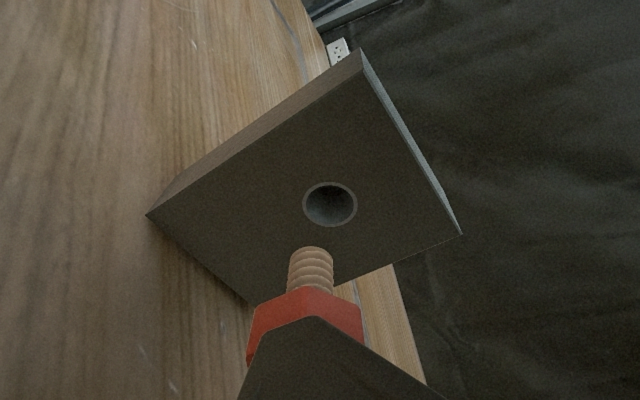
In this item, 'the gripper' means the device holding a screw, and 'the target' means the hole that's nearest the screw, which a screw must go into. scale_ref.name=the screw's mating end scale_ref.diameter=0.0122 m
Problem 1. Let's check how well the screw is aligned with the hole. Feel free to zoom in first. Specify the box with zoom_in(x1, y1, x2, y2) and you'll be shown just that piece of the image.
zoom_in(220, 180, 440, 400)
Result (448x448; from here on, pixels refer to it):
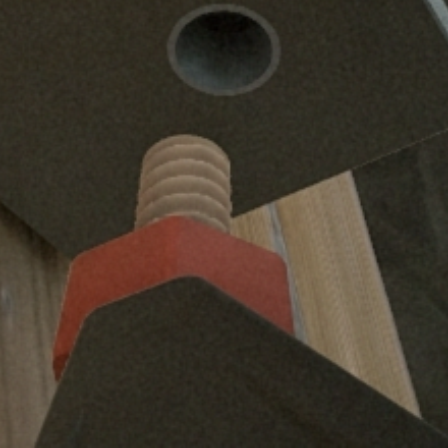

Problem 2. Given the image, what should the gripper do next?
Swing the screw's rear end 3 deg left and 3 deg farther from the camera, pivoting on its leading end. Move the screw 4.4 mm right and 4.3 mm farther from the camera. Then slide it straight in.

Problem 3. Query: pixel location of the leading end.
(186, 164)

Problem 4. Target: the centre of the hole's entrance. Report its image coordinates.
(223, 51)

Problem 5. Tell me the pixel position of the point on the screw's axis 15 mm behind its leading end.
(182, 249)

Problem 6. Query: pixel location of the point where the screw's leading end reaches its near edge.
(188, 130)

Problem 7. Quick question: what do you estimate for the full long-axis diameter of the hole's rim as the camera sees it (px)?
97 px

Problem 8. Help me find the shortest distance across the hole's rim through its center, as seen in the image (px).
78 px

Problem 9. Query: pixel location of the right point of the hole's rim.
(272, 55)

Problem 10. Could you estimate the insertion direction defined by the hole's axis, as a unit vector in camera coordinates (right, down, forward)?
[0.06, -0.57, 0.82]

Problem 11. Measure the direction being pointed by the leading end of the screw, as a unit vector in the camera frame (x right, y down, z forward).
[0.01, -0.53, 0.85]

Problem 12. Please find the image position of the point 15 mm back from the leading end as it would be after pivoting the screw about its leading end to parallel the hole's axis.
(176, 253)

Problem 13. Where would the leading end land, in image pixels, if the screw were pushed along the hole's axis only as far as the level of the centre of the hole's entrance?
(200, 30)
